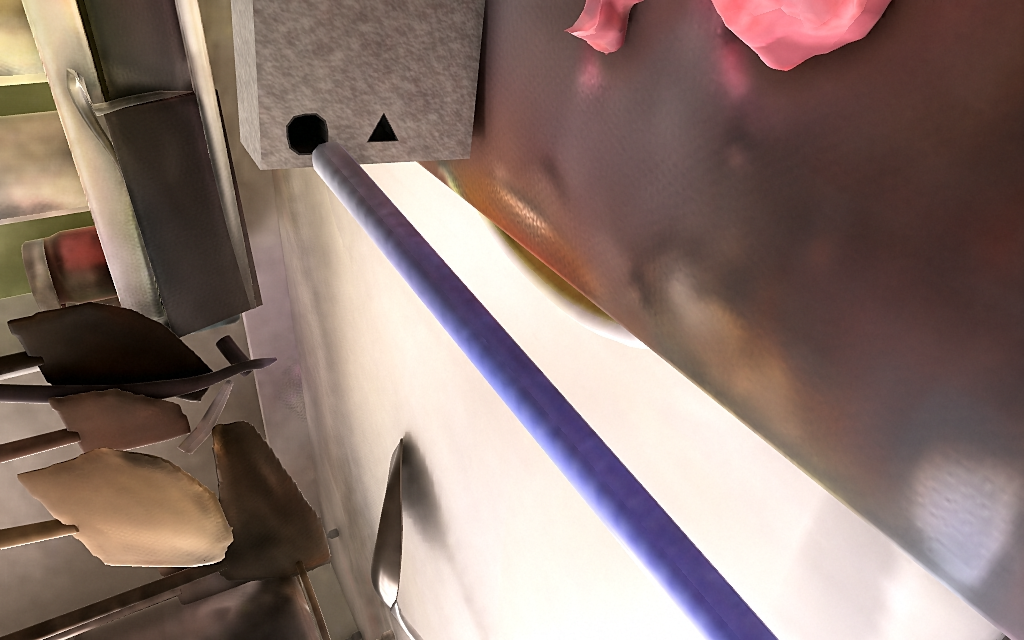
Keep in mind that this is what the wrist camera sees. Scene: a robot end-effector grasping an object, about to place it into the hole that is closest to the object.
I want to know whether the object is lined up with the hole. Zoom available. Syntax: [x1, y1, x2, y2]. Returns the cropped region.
[250, 100, 400, 250]
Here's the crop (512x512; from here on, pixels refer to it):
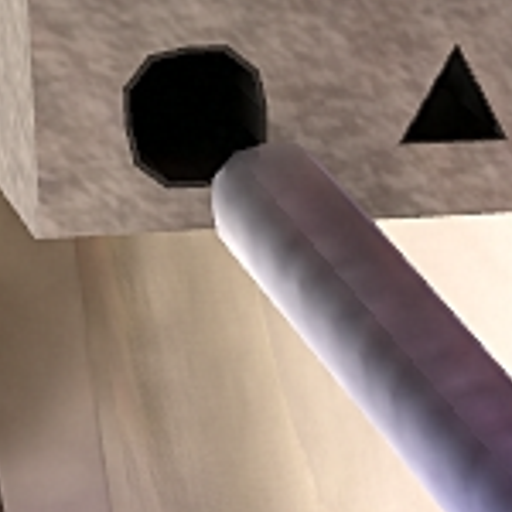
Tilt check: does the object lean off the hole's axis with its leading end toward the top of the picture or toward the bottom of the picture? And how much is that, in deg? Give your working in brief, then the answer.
Leading end at [259, 186]
30 mm back along its center line: [478, 443]
If it were straight, that would be at [435, 372]
The difference has a component of 84.1 px toward the bottom of the picture
At about 17.22 px/mm, that's 84.1 / 17.22 = 4.9 mm
Its tail end leans asin(4.9 / 30) = 9° that way, so its leading end points toward the top of the picture
Final answer: 9° up
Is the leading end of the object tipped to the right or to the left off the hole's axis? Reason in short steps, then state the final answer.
Leading end at [259, 186]
30 mm back along its center line: [478, 443]
If it were straight, that would be at [435, 372]
The difference has a component of 37.9 px to the right
At about 18.31 px/mm, that's 37.9 / 18.31 = 2.1 mm
Its tail end leans asin(2.1 / 30) = 4° that way, so its leading end points to the left
Final answer: left
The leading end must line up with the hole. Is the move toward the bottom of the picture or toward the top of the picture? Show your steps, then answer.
Leading end at [259, 186], hole at [197, 117]
Gap along the axis ≈ 9.6 mm
Pushed straight in, it lands at [213, 137]
Its miss has a component of 22.3 px toward the bottom of the picture
Scale that way ≈ 15.47 px/mm
Offset = 22.3 / 15.47 = 1.4 mm
Final answer: up
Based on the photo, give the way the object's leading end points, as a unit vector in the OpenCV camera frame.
[-0.55, -0.60, 0.59]
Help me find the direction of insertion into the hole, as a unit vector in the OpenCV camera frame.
[-0.49, -0.49, 0.72]
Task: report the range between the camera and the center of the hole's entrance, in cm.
16.5 cm
